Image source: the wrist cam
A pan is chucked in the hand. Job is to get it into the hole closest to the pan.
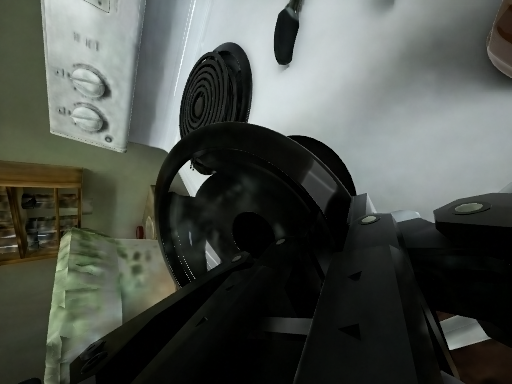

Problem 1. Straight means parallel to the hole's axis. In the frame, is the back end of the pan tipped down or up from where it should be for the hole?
down
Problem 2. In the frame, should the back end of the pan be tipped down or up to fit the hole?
up
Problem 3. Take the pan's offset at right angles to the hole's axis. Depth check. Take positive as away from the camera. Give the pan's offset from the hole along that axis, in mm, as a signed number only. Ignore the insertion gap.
-14.3
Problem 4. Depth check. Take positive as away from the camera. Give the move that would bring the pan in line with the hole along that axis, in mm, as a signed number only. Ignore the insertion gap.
+14.3
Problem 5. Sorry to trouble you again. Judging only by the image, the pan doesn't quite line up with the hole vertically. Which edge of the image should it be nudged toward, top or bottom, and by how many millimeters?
Top, 26.7 mm
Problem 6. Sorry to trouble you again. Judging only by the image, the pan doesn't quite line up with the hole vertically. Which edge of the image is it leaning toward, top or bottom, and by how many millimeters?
Bottom, 26.7 mm
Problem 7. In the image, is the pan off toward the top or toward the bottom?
Bottom
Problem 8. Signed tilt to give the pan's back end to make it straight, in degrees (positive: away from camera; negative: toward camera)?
+13°
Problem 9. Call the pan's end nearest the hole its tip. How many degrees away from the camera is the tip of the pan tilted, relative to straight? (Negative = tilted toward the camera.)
13°
